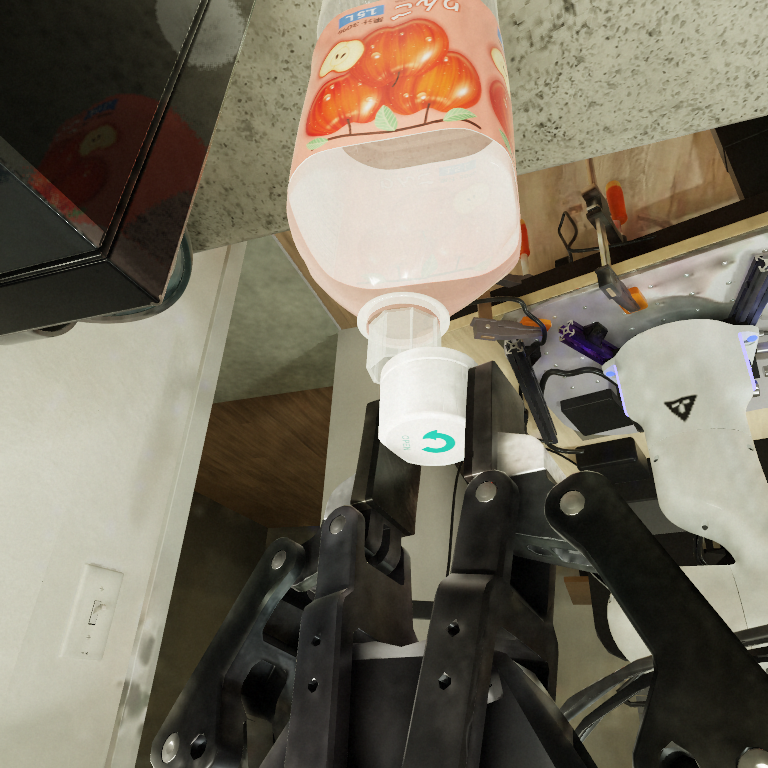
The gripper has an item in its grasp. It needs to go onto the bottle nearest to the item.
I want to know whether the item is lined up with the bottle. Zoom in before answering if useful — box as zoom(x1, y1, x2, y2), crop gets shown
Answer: zoom(310, 320, 520, 530)
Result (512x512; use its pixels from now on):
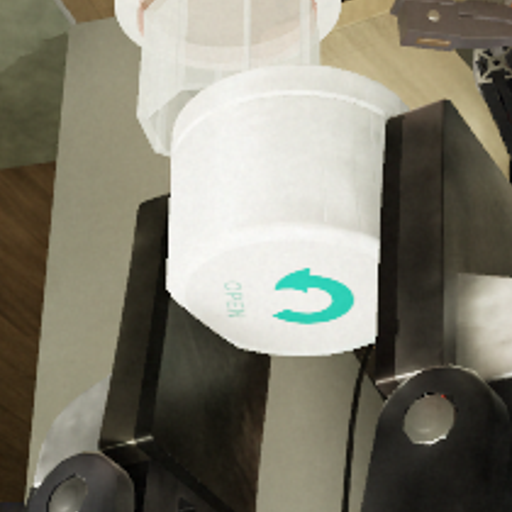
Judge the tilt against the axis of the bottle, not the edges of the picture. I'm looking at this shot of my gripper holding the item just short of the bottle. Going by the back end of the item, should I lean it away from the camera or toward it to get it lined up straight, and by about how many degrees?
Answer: Away from the camera, 7°
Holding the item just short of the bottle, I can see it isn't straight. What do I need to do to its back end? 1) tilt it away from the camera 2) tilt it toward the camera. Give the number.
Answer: 1
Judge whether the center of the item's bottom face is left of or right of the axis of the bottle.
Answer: right
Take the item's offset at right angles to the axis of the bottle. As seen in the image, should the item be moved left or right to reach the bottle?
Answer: Left
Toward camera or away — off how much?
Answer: 11 mm toward the camera.
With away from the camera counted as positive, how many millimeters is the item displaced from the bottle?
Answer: -11 mm
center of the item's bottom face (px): (294, 141)
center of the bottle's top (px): (230, 127)
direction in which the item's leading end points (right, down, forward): [0.06, -0.80, 0.59]
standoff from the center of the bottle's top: 8 mm
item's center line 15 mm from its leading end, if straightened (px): (294, 249)
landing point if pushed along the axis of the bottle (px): (294, 86)
